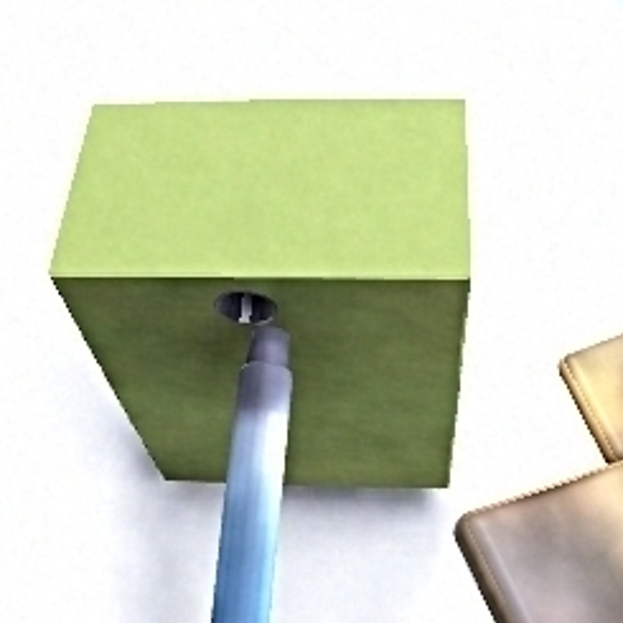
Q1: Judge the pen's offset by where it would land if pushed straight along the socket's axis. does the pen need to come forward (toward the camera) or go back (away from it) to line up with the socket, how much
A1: forward, 2 mm
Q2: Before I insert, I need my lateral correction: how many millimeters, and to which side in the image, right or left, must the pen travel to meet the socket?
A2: 4 mm, left
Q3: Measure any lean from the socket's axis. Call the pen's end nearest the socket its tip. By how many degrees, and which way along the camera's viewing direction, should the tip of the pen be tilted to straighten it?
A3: 4° away from the camera
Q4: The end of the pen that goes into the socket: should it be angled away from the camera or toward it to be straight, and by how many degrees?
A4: Away from the camera, 4°
